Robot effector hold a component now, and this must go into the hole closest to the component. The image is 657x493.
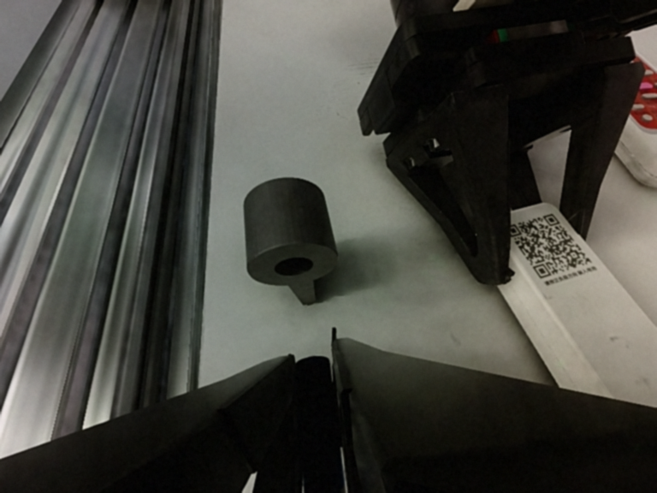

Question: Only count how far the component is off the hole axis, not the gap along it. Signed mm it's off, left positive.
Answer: -1.5 mm

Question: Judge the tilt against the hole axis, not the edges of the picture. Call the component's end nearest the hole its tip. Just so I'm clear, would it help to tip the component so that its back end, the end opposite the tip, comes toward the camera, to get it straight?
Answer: No

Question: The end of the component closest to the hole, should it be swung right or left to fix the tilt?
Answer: It should be swung left.

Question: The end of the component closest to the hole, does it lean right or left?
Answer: It leans right.

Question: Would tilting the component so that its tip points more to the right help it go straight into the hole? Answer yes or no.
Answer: no

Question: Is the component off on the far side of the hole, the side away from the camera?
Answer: Yes
